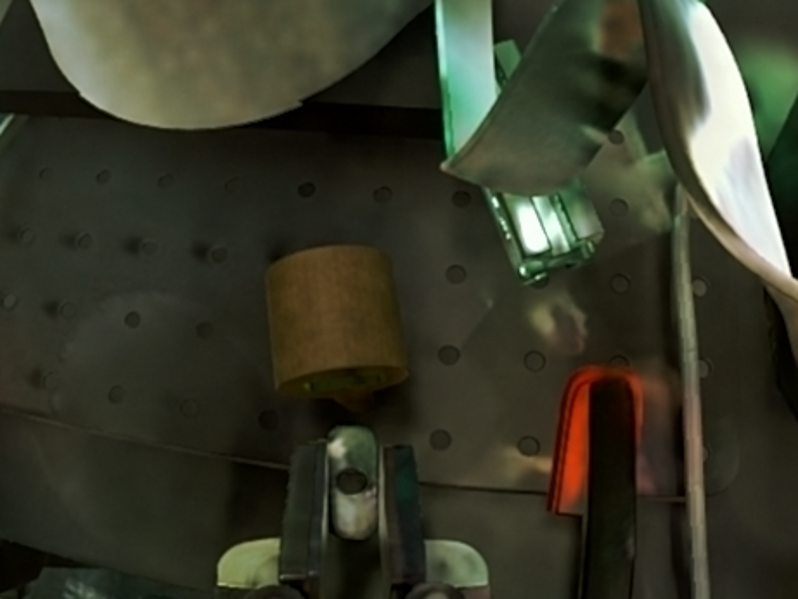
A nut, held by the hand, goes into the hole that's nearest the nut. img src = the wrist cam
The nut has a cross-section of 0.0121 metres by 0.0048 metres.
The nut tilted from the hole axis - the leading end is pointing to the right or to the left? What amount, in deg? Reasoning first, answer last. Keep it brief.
Leading end at (350, 426)
20 mm back along its center line: (352, 513)
If it were straight, that would be at (361, 512)
The difference has a component of 8.9 px to the left
At about 4.52 px/mm, that's 8.9 / 4.52 = 2.0 mm
Its back end leans asin(2.0 / 20) = 6° that way, so its leading end points to the right
=> 6° right

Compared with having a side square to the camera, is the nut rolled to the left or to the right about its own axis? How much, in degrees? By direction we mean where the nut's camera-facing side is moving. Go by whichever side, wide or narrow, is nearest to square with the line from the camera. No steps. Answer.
2° right
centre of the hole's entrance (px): (343, 383)
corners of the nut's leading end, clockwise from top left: (328, 425), (373, 424), (372, 427), (328, 428)
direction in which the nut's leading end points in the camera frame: [-0.01, -0.89, 0.45]
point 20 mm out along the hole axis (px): (353, 465)
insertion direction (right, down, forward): [-0.11, -0.87, 0.49]
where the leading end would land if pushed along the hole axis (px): (344, 379)
